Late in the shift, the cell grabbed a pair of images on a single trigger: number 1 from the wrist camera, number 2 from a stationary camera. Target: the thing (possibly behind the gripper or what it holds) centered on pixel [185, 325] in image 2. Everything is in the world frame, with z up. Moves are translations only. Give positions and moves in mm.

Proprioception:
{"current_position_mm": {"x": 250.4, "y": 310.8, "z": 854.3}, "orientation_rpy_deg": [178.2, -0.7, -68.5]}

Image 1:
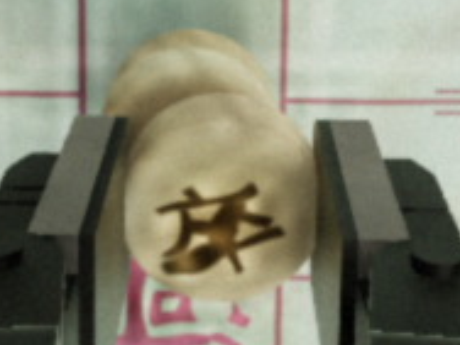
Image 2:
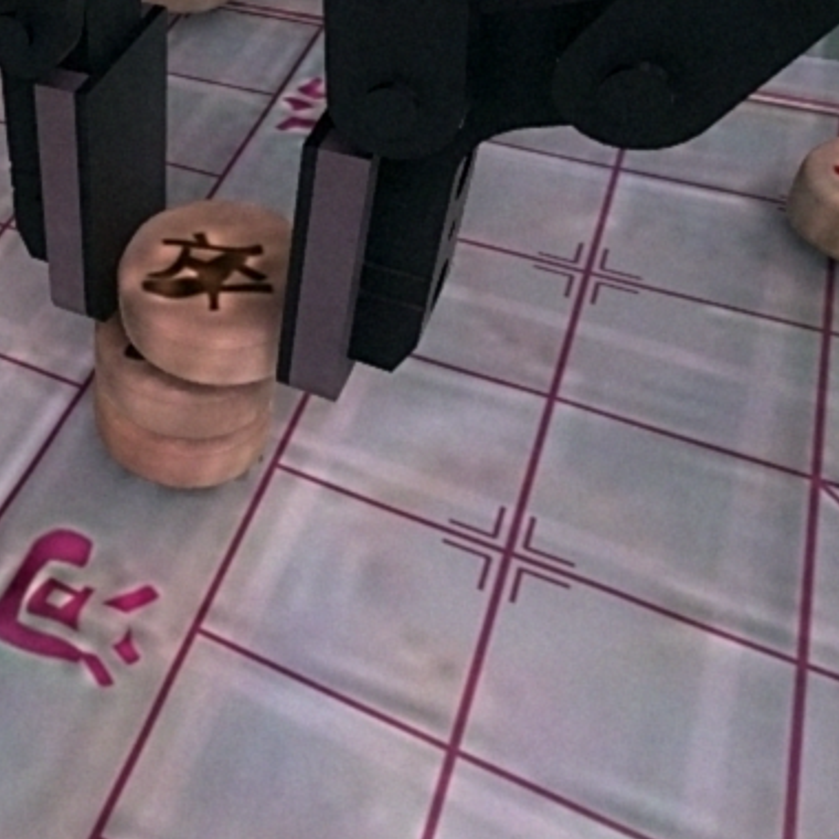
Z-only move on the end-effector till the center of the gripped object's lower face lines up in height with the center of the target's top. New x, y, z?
{"x": 250.4, "y": 310.8, "z": 849.5}

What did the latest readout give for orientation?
[178.2, -0.7, -68.5]

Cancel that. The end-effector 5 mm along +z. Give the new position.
{"x": 250.4, "y": 310.8, "z": 859.3}
